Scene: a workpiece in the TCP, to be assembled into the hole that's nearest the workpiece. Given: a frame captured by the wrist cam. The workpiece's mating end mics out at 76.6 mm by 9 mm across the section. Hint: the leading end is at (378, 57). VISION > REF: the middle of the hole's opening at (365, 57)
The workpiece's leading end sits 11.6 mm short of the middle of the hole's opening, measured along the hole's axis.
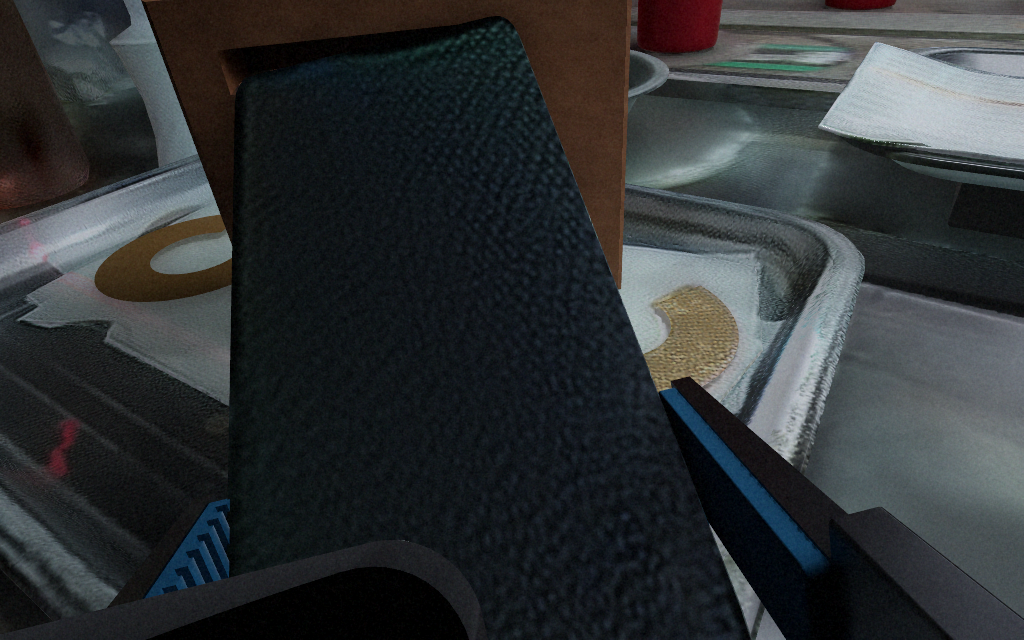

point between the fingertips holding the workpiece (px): (455, 479)
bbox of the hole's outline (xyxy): [216, 20, 501, 95]
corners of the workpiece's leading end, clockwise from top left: (244, 74), (501, 11), (505, 41), (259, 100)
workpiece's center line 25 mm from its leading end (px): (389, 119)
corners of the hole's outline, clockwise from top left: (216, 50), (498, 20), (501, 63), (230, 95)
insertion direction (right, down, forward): [-0.18, -0.55, 0.82]
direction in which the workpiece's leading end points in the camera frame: [-0.22, -0.85, 0.49]

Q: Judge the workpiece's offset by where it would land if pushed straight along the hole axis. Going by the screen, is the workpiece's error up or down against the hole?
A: The error is up on the screen.

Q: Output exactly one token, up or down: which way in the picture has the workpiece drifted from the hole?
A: up

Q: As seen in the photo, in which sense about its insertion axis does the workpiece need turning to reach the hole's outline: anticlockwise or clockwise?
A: clockwise

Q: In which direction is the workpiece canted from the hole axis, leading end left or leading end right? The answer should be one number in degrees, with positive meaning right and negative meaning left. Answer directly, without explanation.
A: -3.1

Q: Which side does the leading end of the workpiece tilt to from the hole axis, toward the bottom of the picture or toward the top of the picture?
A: up
